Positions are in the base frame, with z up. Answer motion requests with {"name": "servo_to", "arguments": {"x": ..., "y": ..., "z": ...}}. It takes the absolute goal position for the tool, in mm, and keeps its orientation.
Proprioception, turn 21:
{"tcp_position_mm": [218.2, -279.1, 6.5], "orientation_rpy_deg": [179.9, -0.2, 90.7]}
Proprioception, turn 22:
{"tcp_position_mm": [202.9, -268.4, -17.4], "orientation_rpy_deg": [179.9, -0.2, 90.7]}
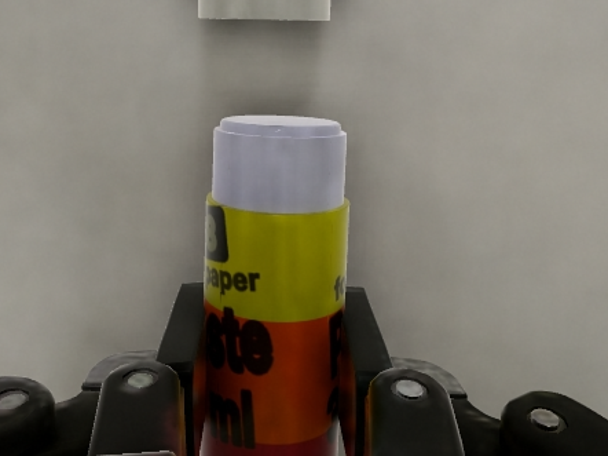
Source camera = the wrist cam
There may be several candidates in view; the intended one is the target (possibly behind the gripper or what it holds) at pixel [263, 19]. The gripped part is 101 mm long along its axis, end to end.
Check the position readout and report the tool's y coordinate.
-268.4 mm
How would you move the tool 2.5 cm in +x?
{"name": "servo_to", "arguments": {"x": 227.9, "y": -268.4, "z": -17.4}}
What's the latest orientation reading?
[179.9, -0.2, 90.7]
